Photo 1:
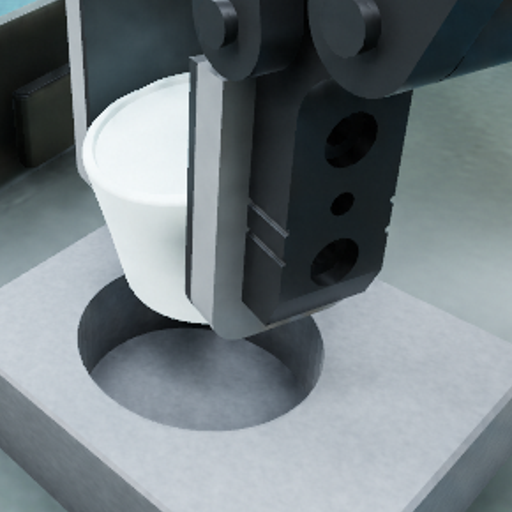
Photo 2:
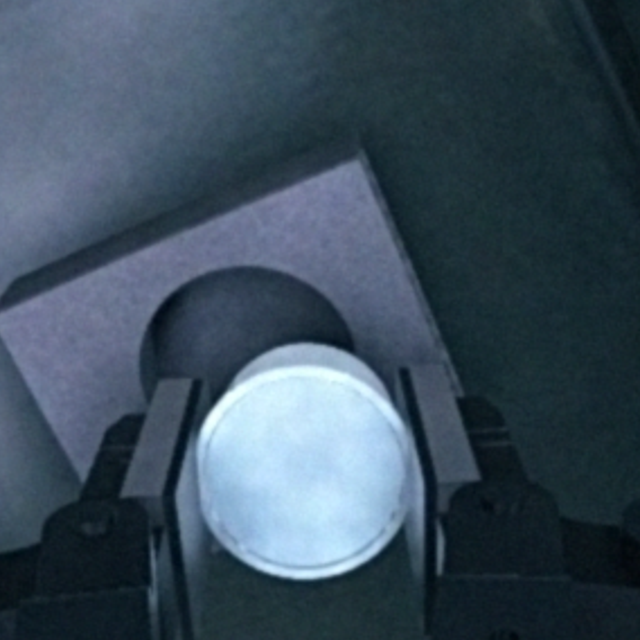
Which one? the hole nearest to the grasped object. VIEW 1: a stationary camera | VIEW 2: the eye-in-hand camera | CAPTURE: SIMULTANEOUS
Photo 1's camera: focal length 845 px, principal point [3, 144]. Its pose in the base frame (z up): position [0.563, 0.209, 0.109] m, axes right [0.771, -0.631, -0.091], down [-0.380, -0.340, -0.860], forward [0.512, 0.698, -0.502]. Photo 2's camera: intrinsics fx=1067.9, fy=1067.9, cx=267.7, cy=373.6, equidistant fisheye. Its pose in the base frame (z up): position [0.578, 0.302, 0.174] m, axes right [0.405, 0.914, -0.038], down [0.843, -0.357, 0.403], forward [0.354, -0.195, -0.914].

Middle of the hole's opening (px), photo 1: [197, 335]
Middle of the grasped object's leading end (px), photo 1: [215, 255]
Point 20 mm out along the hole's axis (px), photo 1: [200, 222]
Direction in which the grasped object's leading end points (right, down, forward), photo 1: [0.29, 0.79, 0.54]
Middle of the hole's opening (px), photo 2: [247, 370]
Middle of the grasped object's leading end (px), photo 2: [306, 430]
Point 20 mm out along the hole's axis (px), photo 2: [239, 428]
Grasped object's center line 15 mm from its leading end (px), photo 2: [305, 457]
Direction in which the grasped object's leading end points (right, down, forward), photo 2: [0.05, -0.20, 0.98]
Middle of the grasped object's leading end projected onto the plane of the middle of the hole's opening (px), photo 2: [307, 415]
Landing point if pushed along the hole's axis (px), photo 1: [213, 283]

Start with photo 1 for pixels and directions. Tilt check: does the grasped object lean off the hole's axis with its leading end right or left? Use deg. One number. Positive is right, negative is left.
10

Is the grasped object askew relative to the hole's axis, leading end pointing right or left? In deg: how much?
10° right

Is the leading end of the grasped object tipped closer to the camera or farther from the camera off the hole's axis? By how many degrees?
7° farther

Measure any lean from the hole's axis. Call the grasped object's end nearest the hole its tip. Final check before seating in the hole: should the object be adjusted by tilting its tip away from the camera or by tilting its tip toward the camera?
It should be adjusted by tilting its tip 7° toward the camera.

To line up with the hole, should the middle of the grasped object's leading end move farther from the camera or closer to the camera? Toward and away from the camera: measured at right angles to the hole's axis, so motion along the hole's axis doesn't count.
Closer

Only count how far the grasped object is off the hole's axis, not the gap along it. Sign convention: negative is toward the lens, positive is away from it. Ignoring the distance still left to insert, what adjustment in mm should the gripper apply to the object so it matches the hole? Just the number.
-12

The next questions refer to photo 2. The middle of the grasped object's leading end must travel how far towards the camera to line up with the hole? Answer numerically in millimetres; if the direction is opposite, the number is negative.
7

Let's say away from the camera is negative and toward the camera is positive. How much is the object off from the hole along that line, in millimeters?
-7 mm

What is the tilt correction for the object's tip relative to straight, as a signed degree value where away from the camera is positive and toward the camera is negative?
-12°

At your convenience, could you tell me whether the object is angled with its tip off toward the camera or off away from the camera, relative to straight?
Away
